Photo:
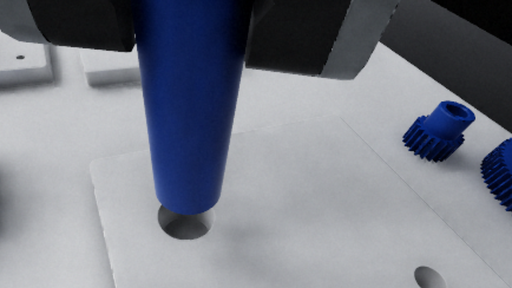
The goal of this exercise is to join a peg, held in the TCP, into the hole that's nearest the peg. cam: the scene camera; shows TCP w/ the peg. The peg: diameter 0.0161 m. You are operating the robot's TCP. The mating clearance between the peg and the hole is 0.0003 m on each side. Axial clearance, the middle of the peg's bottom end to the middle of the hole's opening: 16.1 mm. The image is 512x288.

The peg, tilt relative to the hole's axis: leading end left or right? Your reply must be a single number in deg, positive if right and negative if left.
0
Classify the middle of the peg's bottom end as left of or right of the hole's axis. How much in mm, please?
0.3 mm right
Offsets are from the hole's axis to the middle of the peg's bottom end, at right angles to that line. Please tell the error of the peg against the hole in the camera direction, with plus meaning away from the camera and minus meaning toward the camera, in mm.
-3.3 mm
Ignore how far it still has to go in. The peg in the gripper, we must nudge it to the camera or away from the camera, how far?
Away from the camera, 3.3 mm.
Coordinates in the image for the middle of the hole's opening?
(186, 215)
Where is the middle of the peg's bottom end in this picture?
(188, 189)
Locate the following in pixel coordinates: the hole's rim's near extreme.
(185, 239)
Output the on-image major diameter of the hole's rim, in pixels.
57
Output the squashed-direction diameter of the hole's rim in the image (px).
46
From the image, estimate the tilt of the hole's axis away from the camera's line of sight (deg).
35
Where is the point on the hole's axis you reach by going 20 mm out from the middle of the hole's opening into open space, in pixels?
(188, 168)
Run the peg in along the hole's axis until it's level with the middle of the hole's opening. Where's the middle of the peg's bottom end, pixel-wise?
(187, 224)
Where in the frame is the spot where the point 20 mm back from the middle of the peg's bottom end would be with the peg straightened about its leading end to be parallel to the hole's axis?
(191, 120)
